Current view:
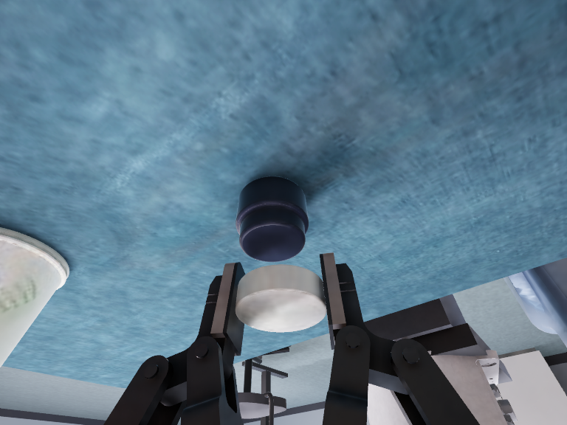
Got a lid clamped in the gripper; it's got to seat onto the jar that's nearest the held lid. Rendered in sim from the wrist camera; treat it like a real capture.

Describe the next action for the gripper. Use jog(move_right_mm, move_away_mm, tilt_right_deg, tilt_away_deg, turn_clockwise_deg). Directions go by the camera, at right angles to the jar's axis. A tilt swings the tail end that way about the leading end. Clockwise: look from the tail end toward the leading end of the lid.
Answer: jog(-3.8, -2.7, 1, 1, 0)
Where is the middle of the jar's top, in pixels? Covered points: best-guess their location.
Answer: (272, 244)
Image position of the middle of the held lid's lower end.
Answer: (281, 288)
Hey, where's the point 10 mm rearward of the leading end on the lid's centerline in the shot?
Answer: (281, 308)
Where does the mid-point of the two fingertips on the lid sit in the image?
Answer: (281, 277)
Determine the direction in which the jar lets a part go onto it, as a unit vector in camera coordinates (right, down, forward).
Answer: [-0.03, -0.72, 0.69]
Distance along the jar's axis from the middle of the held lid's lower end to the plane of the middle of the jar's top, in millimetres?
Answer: 23.7 mm
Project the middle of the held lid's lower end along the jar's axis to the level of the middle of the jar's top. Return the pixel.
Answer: (279, 247)
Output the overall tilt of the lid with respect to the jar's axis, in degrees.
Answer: 2
